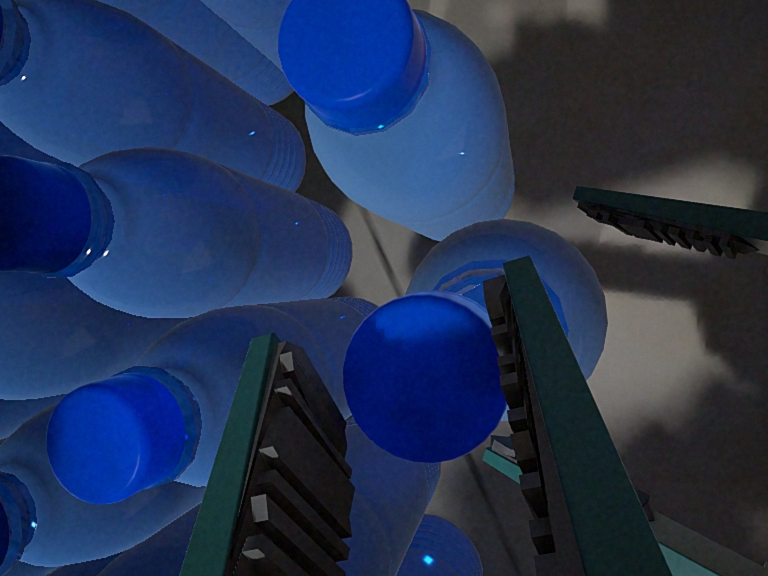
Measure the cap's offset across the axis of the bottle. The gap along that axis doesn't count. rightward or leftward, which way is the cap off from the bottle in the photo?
leftward

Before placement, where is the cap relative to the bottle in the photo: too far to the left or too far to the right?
It's too far to the left.

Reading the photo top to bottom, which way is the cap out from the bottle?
Toward the bottom
